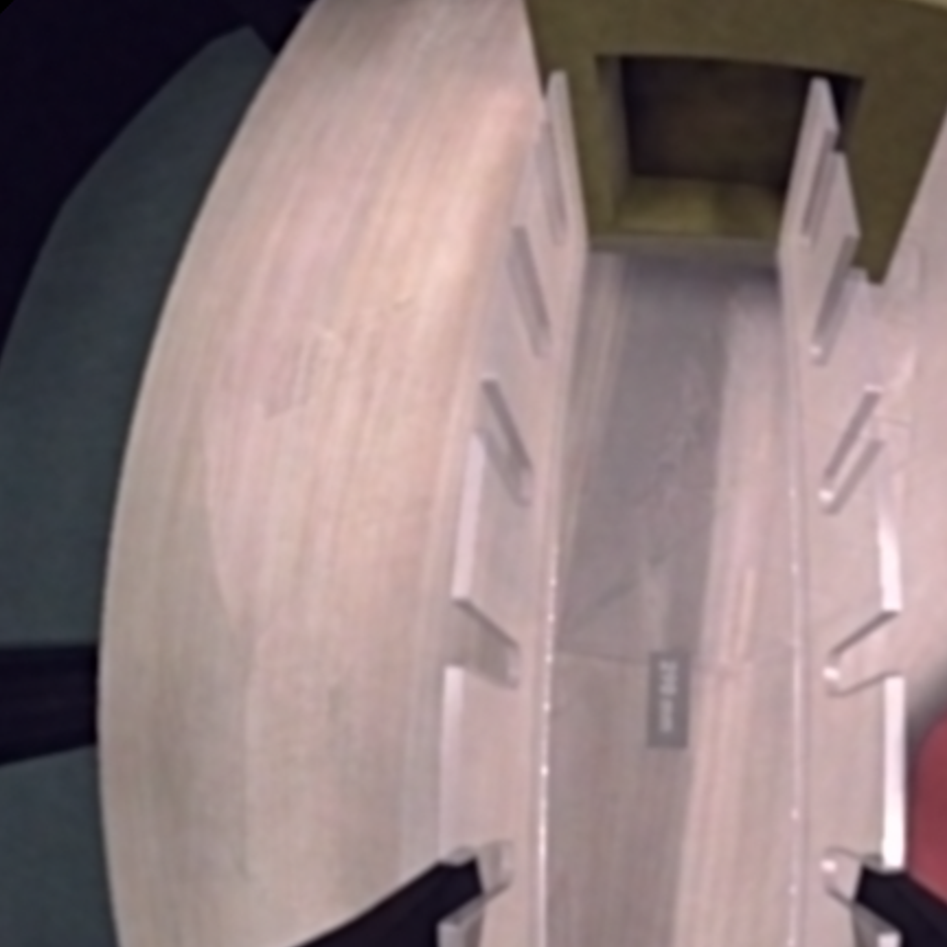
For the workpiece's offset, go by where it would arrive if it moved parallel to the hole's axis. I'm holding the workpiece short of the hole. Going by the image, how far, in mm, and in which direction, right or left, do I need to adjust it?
10.1 mm, right
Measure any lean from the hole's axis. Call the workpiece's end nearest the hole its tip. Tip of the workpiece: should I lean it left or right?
Right.
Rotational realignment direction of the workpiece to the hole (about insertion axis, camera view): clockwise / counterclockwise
counterclockwise
